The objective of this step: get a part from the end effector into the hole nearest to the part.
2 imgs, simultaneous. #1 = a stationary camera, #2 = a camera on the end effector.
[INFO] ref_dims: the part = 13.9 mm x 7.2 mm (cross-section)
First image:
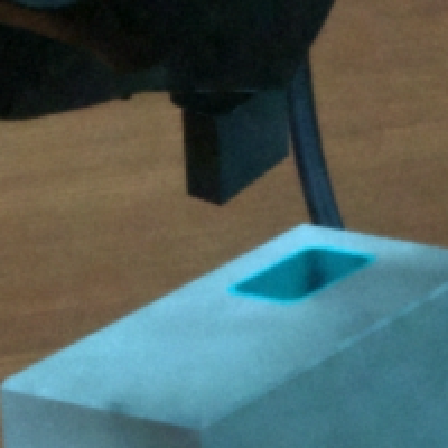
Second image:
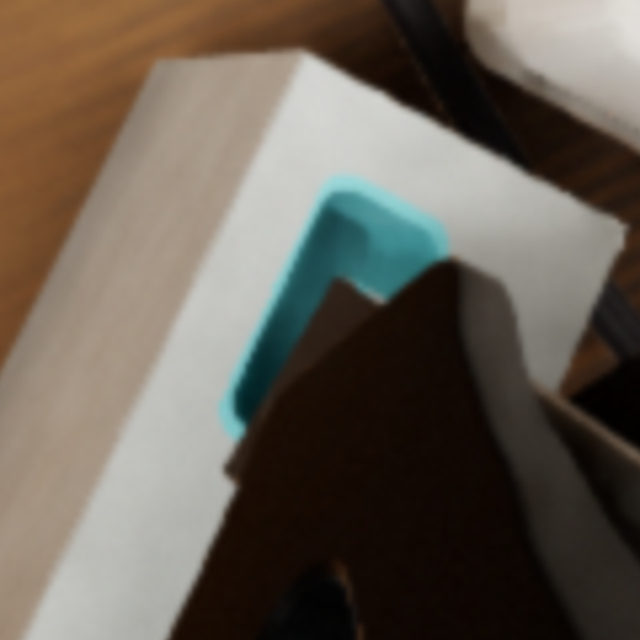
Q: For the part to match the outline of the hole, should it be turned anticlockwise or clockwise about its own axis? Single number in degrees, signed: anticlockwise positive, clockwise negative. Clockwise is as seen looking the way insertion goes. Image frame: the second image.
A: +2
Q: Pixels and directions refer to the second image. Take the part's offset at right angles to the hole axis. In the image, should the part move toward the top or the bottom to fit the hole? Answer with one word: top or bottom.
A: top
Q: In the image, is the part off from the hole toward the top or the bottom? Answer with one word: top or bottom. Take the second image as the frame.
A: bottom
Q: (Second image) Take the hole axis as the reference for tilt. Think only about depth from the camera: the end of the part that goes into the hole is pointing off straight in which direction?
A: Toward the camera
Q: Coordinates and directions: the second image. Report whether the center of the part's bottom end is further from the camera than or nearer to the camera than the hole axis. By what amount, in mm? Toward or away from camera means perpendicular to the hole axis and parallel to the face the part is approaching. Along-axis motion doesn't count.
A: 4.9 mm nearer
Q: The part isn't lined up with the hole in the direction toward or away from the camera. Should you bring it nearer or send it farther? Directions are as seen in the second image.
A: Farther
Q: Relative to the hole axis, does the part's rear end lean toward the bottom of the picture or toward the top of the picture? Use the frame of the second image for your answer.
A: down
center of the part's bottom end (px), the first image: [238, 174]
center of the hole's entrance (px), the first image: [302, 274]
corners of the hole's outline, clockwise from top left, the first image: [228, 290], [309, 246], [375, 258], [294, 302]
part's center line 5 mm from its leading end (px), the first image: [236, 131]
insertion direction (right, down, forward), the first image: [0.07, 0.92, 0.39]
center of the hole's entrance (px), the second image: [336, 325]
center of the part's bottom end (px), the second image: [312, 389]
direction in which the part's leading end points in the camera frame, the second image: [-0.43, -0.11, 0.90]
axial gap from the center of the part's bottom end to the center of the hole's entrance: 11.5 mm
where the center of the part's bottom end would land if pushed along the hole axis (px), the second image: [243, 368]
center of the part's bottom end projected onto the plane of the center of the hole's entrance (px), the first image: [244, 281]
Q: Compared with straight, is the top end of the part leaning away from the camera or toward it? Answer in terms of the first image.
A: Toward
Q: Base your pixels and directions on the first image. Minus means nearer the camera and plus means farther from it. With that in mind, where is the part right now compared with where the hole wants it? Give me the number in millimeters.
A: -1.3 mm
